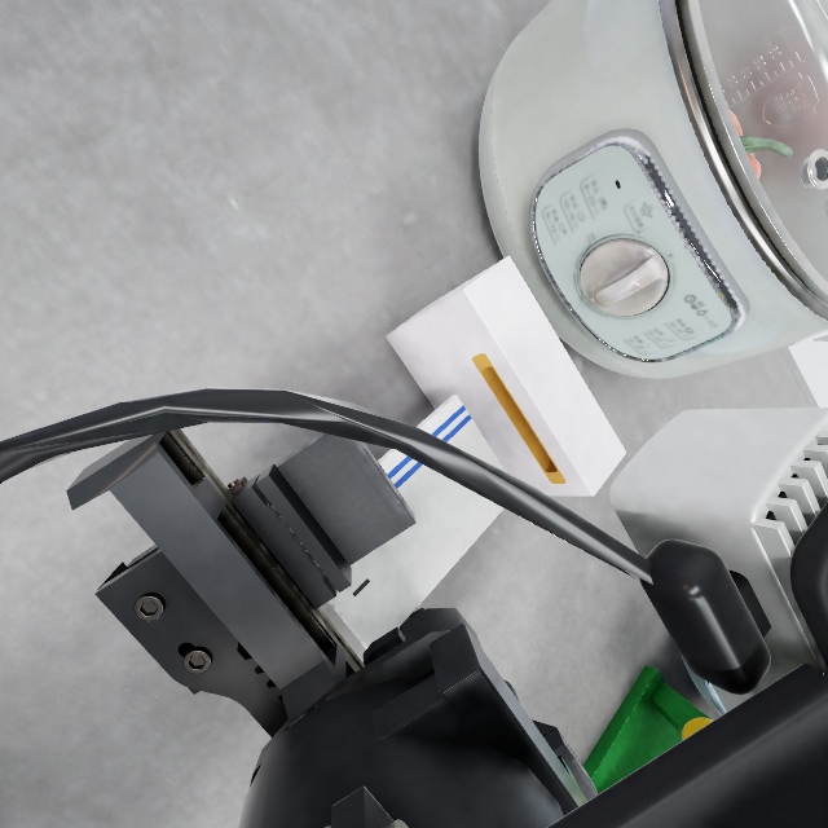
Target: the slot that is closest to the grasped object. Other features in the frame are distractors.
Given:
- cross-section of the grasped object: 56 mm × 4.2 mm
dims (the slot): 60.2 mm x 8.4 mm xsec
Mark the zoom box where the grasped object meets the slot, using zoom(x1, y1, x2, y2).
zoom(280, 290, 610, 620)
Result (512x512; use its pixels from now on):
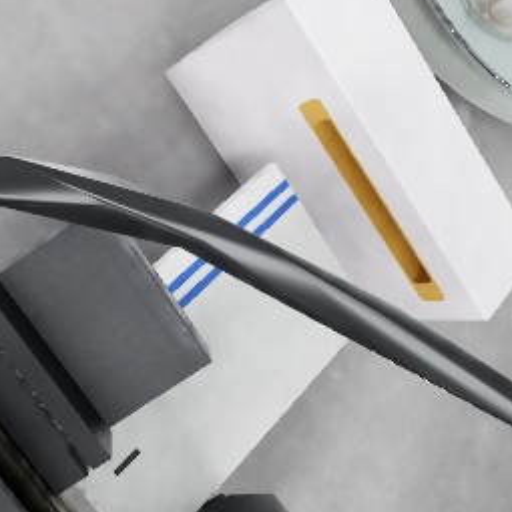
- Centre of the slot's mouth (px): (372, 204)
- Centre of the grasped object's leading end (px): (321, 239)
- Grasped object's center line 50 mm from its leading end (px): (207, 354)
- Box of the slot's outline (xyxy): [310, 117, 433, 283]
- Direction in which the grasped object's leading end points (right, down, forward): [0.67, -0.58, 0.47]
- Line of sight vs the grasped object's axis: 58°
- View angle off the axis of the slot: 53°
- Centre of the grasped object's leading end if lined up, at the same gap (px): (338, 240)
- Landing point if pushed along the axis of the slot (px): (356, 204)
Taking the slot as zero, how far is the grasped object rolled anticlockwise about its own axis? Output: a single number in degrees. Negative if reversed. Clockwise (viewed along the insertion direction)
-2
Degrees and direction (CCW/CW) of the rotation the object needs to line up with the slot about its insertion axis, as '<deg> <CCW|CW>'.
2 CCW
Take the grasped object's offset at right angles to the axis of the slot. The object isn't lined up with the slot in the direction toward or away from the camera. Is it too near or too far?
Too far
